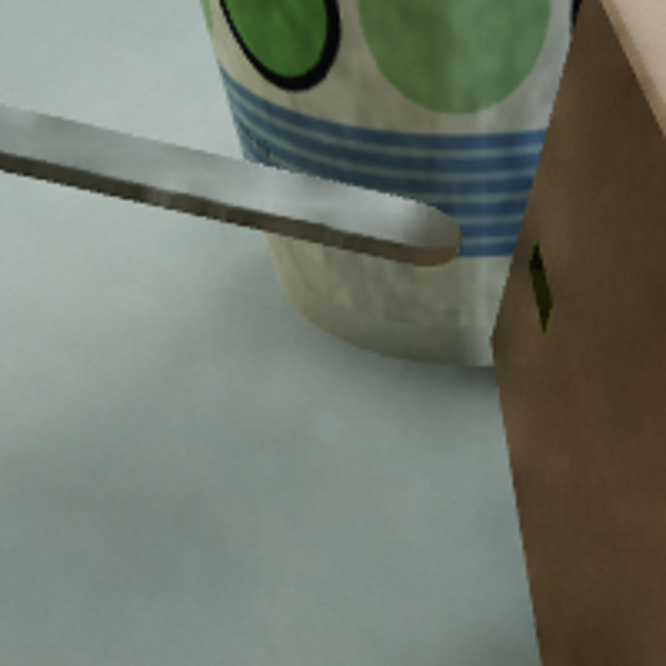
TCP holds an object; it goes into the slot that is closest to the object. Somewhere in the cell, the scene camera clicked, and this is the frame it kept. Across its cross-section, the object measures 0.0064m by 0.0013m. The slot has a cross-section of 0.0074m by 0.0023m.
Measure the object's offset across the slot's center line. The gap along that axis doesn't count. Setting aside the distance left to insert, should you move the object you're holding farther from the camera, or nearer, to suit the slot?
Farther

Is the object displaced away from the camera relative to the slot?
No

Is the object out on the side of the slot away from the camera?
No

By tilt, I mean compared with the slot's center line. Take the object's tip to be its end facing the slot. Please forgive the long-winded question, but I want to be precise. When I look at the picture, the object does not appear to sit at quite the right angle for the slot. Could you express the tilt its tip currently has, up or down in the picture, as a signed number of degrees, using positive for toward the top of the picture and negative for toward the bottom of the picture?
-6°

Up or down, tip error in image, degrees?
Down 6°

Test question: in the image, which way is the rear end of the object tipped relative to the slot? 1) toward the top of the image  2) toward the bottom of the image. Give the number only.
1

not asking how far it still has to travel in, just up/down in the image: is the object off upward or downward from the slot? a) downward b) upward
b

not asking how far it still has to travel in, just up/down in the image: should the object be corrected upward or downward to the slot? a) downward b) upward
a
